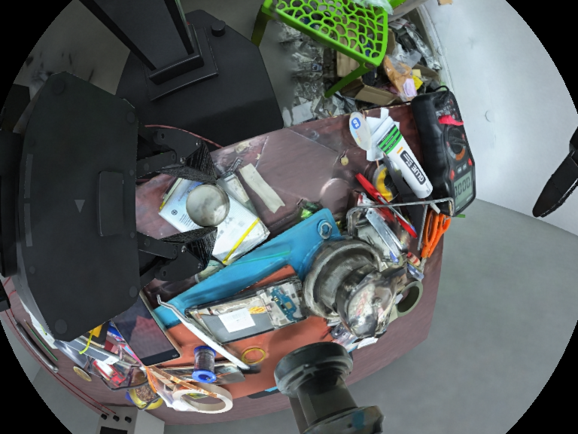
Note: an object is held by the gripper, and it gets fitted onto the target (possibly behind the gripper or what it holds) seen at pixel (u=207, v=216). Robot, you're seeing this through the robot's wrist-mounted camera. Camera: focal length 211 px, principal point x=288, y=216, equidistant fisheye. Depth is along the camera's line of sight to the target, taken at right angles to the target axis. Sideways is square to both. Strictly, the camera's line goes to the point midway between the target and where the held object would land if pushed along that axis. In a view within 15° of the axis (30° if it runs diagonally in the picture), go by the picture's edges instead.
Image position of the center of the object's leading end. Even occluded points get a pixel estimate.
x=209, y=205
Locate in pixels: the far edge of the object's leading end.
x=199, y=224
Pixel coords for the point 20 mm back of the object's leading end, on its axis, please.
x=206, y=205
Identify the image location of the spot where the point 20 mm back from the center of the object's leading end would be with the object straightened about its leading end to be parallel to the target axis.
x=206, y=210
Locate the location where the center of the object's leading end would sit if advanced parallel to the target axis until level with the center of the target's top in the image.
x=210, y=202
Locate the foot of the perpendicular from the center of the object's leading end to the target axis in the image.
x=205, y=220
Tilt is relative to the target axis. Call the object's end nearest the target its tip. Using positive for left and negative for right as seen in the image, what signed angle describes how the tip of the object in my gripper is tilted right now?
-5.9°
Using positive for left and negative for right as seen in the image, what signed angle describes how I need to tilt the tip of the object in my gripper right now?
5.9°
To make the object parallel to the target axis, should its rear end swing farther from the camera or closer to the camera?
Farther
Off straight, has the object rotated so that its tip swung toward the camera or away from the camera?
Away from the camera
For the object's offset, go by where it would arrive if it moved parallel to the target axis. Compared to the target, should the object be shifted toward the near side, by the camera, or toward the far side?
Toward the far side, 15.6 mm.
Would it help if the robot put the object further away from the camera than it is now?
Yes
